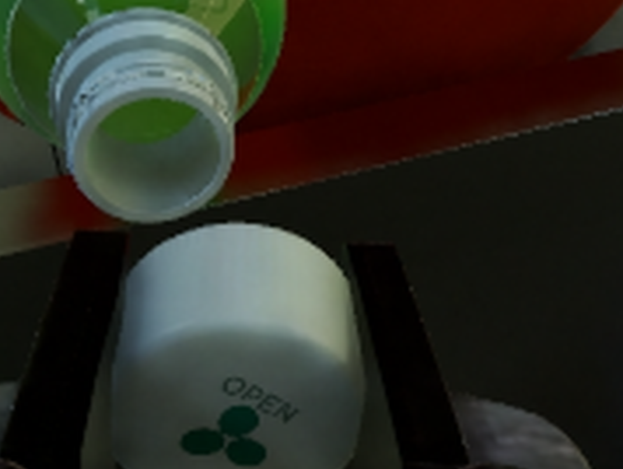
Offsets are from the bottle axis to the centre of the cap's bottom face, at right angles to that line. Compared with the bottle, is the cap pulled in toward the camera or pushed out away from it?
Pushed out

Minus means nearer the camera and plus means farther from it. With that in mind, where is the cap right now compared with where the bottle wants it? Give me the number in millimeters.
+5.3 mm

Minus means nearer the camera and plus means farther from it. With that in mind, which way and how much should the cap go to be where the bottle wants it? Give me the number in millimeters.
-5.3 mm

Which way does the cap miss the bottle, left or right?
right

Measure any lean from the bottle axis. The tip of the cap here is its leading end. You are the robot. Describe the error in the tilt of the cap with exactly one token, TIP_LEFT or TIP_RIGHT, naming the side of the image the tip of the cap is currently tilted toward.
TIP_RIGHT

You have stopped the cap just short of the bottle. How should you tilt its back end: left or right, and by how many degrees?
Right, 10°

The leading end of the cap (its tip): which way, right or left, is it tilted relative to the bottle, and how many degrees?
Right, 10°
